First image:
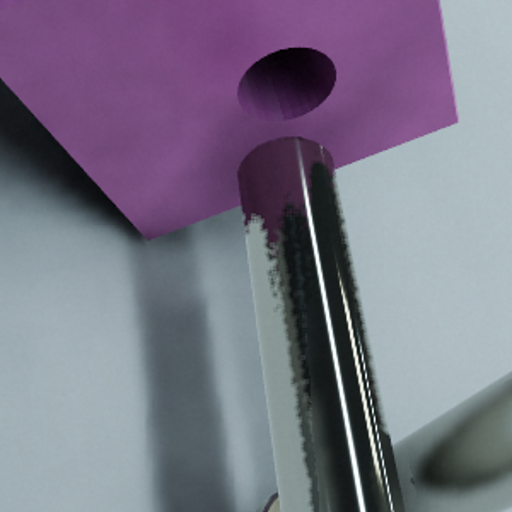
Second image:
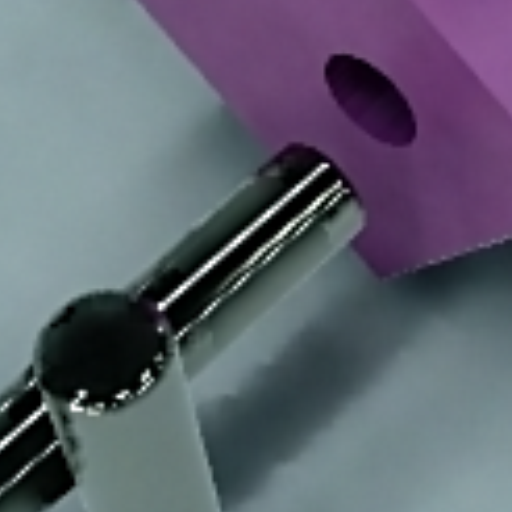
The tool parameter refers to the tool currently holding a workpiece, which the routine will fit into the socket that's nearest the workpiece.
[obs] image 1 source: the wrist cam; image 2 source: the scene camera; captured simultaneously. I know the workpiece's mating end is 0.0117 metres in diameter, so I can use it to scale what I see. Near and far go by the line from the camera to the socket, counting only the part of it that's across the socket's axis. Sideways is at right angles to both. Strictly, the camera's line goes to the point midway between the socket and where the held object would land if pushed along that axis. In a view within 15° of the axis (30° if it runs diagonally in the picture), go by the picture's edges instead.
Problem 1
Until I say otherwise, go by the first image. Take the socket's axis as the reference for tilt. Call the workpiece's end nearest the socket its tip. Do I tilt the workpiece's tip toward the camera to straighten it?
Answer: Yes.
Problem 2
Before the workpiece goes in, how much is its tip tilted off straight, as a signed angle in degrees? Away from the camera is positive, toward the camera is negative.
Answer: +3°
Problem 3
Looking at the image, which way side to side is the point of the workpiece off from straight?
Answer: Right
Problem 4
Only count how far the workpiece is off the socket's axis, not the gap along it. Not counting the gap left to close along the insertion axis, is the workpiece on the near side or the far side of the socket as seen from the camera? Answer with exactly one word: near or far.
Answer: far
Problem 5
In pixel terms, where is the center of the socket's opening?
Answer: x=287, y=86
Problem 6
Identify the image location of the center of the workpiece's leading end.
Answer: x=284, y=164
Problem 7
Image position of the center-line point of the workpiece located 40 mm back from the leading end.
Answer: x=338, y=484
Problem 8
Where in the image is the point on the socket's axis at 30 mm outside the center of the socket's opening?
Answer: x=356, y=296
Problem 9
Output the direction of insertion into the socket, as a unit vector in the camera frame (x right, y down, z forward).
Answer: [-0.24, -0.85, 0.47]
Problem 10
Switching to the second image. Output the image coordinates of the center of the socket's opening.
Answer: x=369, y=100
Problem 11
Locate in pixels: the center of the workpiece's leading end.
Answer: x=330, y=181
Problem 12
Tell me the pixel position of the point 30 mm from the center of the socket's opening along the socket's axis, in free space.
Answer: x=178, y=291
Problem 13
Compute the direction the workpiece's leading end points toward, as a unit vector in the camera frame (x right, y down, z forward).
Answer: [0.73, -0.58, 0.36]
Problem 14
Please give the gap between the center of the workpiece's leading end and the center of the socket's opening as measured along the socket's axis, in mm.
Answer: 8.1 mm
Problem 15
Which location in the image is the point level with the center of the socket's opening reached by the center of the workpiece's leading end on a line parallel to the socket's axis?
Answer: x=378, y=133
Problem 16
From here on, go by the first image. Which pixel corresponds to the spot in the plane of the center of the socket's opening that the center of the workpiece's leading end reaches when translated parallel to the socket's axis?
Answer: x=269, y=114
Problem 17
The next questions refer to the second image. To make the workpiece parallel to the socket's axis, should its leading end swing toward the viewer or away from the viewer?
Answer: Away
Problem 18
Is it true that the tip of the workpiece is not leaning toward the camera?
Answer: No
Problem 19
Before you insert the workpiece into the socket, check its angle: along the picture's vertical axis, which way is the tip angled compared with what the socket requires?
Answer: Down
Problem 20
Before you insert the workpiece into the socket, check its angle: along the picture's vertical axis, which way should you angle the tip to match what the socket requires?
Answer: Up
